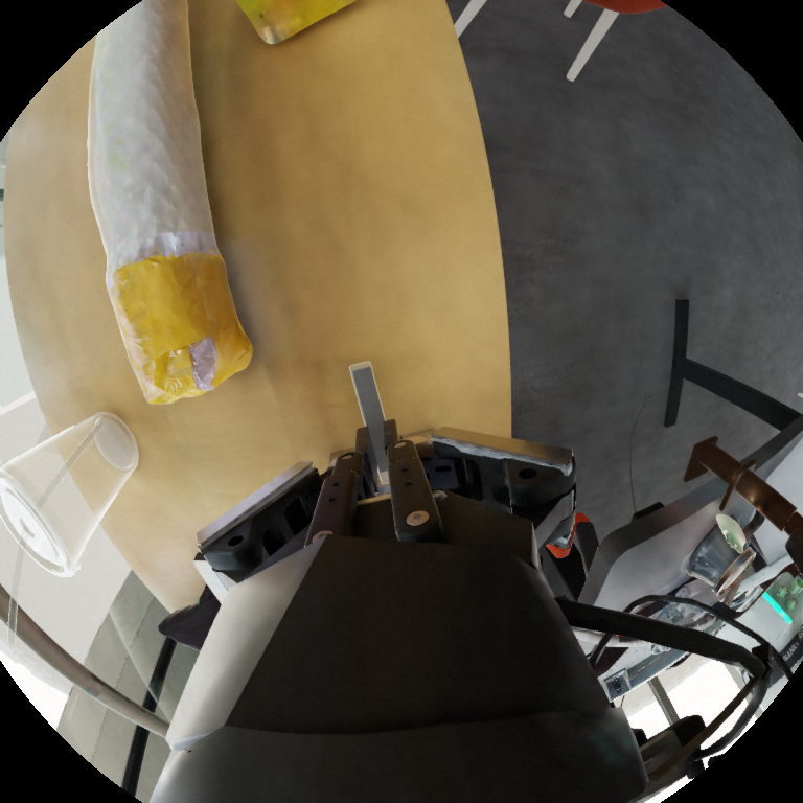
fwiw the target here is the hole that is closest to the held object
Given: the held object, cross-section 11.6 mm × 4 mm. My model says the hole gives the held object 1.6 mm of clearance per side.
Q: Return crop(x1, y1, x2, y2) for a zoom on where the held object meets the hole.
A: crop(320, 390, 450, 520)
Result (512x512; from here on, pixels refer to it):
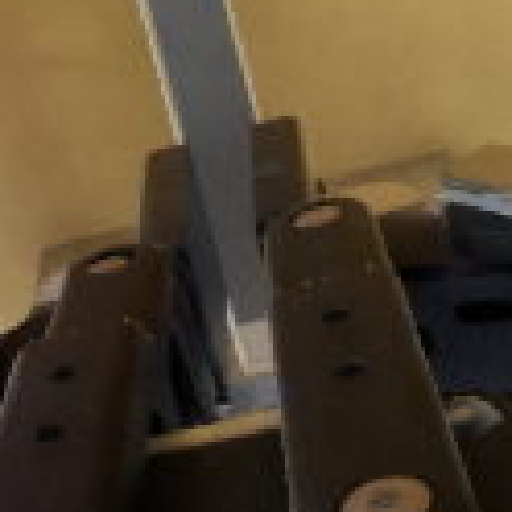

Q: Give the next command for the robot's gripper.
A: Tilt the held object's rear end 13° towards the camera, pivoting on its leading end. Move the held object 4 mm left. Then guide it straight in.

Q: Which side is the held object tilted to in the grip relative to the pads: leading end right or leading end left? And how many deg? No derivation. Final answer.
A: 0°

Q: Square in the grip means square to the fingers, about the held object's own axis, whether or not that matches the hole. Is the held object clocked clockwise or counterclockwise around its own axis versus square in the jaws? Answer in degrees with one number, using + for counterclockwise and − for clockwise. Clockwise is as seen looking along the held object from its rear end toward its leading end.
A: -1
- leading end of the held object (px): (283, 362)
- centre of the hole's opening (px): (265, 390)
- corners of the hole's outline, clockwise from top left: (215, 387), (312, 364), (317, 394), (216, 417)
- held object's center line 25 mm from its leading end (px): (238, 202)
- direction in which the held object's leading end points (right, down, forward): [0.24, 0.96, 0.17]
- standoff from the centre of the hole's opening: 4 mm
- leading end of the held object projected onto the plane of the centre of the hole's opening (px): (289, 381)
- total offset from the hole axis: 4 mm
